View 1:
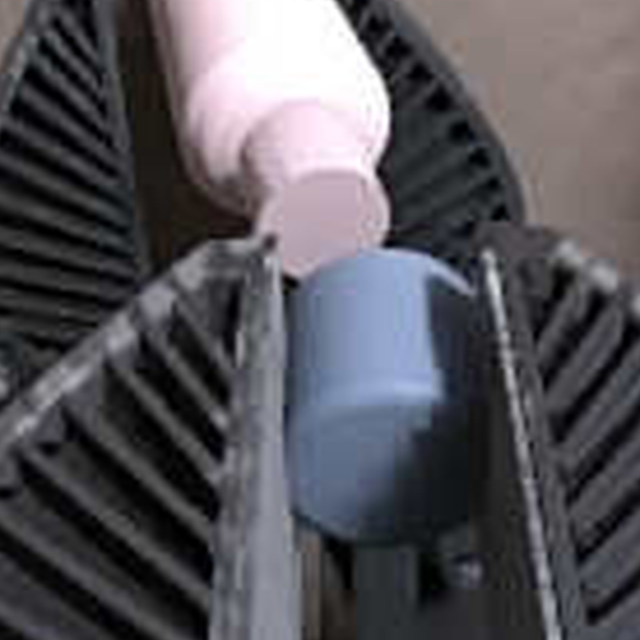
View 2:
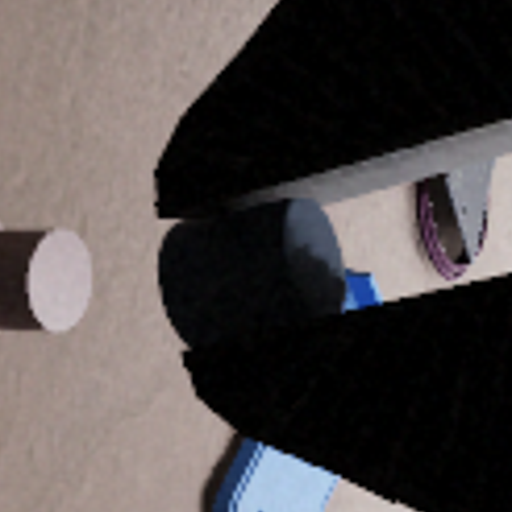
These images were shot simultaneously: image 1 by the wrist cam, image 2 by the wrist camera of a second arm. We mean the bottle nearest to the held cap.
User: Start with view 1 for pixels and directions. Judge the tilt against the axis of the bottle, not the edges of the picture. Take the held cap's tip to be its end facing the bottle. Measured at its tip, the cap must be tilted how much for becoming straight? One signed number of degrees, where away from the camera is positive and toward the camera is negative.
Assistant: -5°

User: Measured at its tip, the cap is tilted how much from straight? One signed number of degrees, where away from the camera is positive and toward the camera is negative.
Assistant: +5°

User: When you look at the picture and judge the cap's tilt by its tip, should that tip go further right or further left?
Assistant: The tip should go further left.

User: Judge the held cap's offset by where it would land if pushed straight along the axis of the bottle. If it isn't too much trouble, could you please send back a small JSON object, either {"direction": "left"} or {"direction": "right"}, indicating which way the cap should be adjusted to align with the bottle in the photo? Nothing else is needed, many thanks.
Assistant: {"direction": "left"}

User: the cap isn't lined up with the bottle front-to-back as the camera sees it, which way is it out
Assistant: forward, toward the camera

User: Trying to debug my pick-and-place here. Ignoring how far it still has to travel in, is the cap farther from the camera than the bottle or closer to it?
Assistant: Closer
